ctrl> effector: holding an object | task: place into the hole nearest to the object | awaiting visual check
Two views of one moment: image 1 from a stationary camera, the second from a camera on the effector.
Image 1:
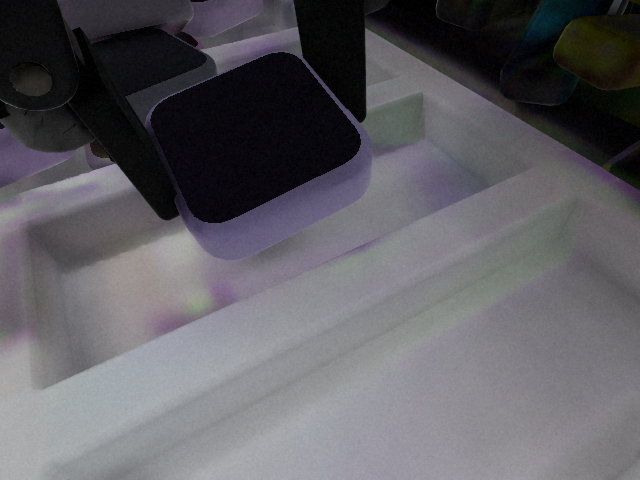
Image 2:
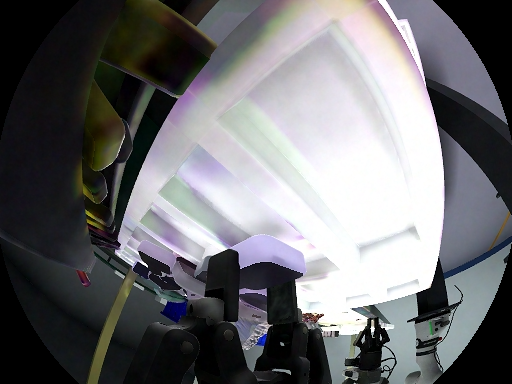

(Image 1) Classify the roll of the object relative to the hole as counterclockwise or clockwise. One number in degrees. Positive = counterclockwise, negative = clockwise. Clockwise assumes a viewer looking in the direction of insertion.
-2.0

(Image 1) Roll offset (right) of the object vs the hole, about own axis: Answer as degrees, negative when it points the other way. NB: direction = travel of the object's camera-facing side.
-2.0

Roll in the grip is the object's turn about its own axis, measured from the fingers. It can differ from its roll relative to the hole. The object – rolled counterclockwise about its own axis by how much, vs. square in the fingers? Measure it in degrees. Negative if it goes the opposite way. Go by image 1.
-1.3

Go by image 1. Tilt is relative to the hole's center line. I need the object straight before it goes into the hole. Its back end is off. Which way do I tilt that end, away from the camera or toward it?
Away from the camera.

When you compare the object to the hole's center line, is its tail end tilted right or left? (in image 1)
left

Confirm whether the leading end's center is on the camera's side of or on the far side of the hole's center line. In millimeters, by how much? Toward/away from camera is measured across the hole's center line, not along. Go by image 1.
far side, 4.0 mm

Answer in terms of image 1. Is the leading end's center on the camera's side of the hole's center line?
no

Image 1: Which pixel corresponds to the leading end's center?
(264, 167)

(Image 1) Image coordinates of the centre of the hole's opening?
(293, 194)

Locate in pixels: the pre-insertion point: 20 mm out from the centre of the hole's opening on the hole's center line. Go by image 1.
(286, 133)

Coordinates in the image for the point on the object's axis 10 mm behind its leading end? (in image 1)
(255, 143)

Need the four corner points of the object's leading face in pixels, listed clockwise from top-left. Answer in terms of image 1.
(159, 146), (300, 83), (383, 191), (218, 276)

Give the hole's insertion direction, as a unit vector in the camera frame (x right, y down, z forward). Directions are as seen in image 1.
[0.03, 0.68, 0.73]

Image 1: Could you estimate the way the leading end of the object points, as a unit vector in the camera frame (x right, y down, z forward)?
[0.09, 0.46, 0.88]

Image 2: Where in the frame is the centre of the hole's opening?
(262, 241)

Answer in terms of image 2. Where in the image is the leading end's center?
(258, 256)

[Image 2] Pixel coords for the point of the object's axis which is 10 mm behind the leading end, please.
(259, 270)

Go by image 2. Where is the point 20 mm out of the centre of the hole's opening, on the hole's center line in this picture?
(255, 270)

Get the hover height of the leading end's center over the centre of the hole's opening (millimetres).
7.5 mm

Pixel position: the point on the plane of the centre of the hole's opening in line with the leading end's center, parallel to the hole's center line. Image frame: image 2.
(260, 246)

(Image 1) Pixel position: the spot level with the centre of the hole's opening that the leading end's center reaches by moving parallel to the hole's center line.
(267, 188)
